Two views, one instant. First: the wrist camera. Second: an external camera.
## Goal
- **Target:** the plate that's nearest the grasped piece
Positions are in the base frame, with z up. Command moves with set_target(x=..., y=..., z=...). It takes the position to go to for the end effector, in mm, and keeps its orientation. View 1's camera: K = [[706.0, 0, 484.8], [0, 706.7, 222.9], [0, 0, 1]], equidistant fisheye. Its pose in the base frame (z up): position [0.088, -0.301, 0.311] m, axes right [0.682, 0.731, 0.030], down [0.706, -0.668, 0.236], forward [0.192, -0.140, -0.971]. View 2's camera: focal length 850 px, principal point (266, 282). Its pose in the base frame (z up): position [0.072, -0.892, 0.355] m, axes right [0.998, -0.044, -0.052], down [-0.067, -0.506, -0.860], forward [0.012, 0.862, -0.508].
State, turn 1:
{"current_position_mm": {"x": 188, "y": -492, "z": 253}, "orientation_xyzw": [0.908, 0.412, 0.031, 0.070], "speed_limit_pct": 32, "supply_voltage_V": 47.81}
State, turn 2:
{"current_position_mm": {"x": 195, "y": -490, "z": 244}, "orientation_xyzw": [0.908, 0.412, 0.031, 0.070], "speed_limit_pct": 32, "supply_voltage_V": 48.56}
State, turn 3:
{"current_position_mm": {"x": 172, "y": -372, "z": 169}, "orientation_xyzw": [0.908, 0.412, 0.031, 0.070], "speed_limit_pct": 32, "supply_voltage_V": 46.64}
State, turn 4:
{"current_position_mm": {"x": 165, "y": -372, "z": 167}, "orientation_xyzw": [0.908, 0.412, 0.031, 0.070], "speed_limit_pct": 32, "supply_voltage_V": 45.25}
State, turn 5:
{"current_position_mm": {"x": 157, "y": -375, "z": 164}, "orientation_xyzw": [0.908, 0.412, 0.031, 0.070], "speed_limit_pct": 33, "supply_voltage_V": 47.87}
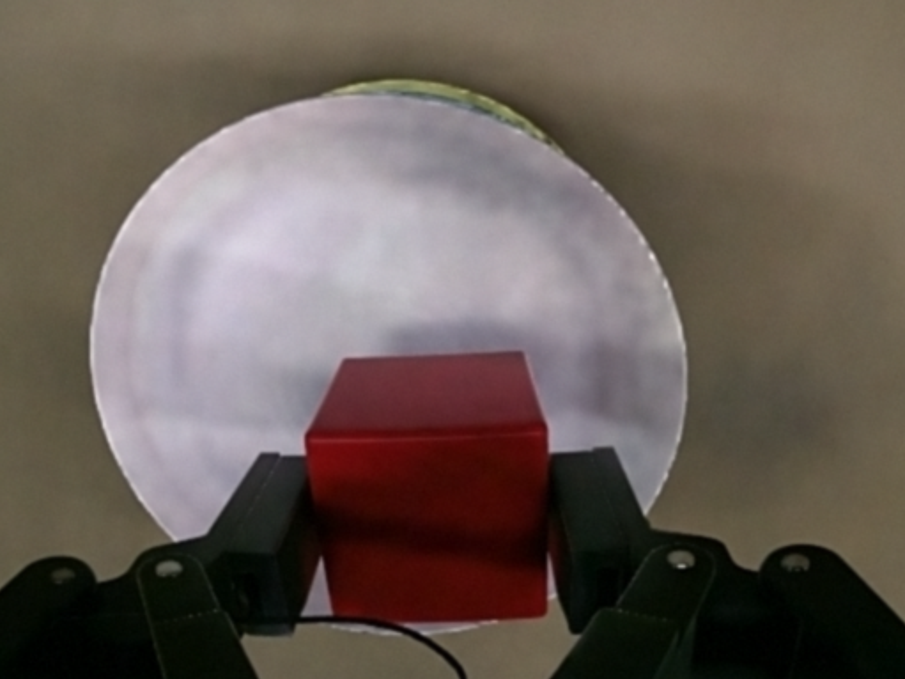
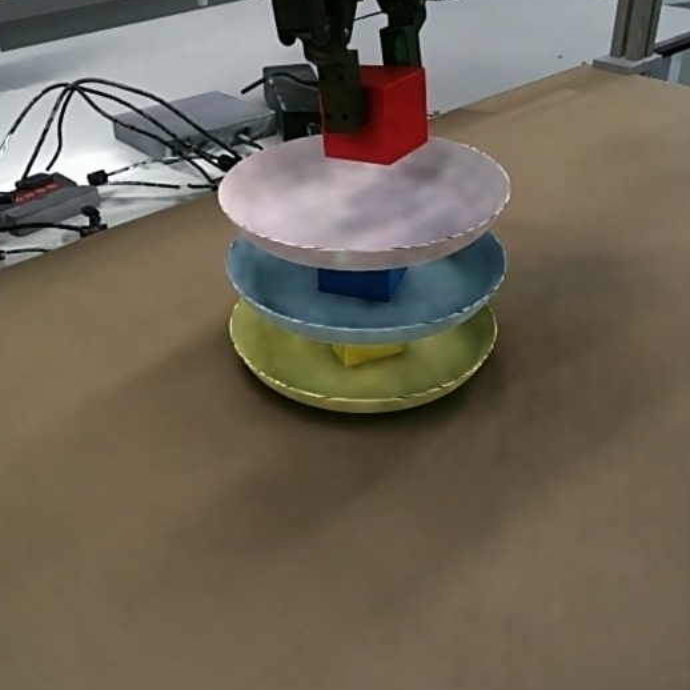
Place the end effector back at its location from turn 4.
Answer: set_target(x=165, y=-372, z=167)
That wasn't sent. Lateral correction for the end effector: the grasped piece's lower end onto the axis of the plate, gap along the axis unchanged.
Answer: set_target(x=144, y=-390, z=164)
